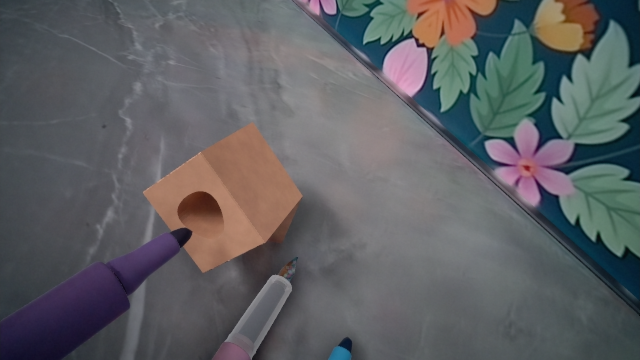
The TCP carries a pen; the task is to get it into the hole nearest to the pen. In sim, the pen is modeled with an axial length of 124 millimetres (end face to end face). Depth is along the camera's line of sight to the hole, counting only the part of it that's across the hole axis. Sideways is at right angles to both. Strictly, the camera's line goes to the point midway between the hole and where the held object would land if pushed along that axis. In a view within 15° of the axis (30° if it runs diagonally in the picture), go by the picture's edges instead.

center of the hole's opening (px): (201, 215)
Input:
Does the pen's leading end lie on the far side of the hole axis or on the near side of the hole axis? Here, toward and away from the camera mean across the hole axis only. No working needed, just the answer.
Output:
near side
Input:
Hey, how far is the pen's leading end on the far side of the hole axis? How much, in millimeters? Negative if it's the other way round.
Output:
-3.8
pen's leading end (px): (191, 229)
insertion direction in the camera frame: [0.29, -0.37, 0.88]
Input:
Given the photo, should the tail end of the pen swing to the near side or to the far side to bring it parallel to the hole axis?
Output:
near side
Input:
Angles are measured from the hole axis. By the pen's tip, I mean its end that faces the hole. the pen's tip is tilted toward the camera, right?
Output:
yes
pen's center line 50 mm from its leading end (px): (14, 350)
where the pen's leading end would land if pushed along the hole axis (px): (211, 213)
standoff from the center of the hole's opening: 11.3 mm
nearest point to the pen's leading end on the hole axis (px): (181, 232)
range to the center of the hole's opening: 14.3 cm
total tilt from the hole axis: 22 degrees
